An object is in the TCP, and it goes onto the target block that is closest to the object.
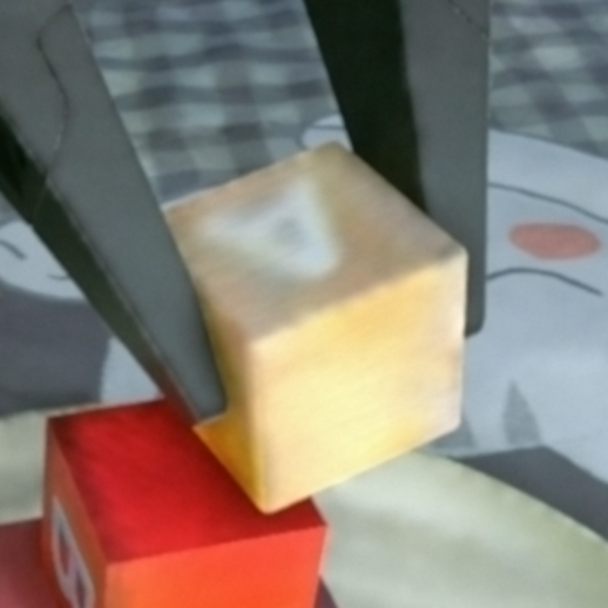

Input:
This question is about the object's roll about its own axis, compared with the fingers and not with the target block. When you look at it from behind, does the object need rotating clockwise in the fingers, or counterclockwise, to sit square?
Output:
clockwise

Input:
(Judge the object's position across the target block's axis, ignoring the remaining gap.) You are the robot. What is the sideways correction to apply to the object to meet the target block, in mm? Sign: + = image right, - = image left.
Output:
-15.0 mm

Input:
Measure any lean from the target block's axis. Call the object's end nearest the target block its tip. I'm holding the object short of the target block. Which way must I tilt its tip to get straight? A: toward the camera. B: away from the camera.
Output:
A

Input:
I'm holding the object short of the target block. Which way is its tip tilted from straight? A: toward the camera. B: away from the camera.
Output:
B

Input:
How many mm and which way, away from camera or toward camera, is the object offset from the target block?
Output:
6.7 mm away from the camera.

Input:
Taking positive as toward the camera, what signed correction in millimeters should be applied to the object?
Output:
+6.7 mm

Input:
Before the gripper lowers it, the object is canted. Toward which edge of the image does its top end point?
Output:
Left

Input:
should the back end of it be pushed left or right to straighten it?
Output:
right

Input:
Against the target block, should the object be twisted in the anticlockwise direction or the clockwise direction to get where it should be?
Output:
clockwise

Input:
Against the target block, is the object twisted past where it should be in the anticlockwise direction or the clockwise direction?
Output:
anticlockwise

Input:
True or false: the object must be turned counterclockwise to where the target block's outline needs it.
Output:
False
